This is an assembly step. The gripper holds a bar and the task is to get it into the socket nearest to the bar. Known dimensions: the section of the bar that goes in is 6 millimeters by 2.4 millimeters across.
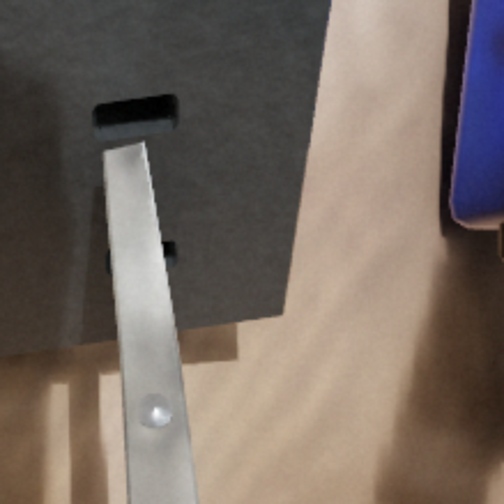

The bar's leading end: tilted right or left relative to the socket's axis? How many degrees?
4.5 degrees right
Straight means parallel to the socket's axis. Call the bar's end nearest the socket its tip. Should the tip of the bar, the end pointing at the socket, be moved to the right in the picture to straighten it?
No
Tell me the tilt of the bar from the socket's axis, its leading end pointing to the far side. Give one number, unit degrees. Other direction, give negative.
-7.7
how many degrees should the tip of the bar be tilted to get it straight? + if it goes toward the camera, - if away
-7.7°
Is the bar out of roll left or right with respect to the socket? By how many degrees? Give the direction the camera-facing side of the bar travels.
1.8 degrees left
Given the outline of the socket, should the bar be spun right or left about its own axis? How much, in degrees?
1.8 degrees right
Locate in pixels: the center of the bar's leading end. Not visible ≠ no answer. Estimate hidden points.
(123, 147)
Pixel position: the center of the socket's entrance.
(135, 118)
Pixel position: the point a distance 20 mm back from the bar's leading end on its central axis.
(139, 306)
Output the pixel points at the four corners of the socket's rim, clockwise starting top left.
(91, 105), (178, 92), (178, 130), (94, 142)
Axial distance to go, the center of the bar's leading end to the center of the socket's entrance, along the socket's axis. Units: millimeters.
3.9 mm
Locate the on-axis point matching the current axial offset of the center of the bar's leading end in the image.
(140, 143)
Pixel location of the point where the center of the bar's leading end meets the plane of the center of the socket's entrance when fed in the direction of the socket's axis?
(119, 122)
